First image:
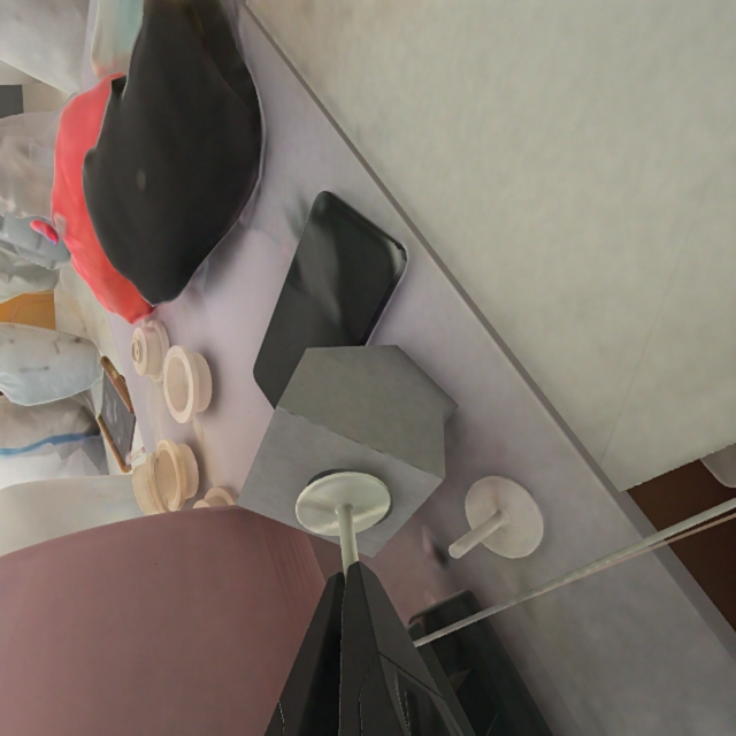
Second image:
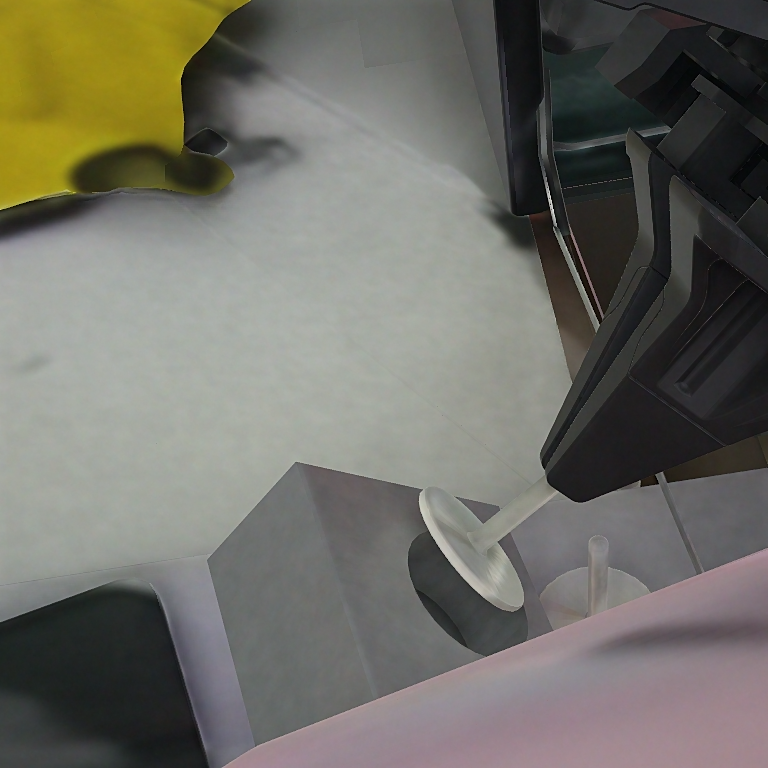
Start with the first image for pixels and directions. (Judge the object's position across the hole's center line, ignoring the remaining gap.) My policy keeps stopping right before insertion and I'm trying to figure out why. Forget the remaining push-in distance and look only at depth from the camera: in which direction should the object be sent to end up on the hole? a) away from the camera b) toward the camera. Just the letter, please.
a
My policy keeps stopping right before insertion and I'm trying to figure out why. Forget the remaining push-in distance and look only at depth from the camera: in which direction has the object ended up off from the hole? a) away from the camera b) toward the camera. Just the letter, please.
b
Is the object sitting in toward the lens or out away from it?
in
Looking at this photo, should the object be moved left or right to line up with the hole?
It should be moved right.
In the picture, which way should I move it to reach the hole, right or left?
right
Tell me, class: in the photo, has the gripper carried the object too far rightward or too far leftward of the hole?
It has carried it too far leftward.
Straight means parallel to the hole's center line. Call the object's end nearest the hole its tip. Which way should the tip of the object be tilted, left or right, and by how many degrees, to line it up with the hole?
Right, 16 degrees
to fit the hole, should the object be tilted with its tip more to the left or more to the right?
right
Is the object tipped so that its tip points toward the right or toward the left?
Its tip points toward the left.
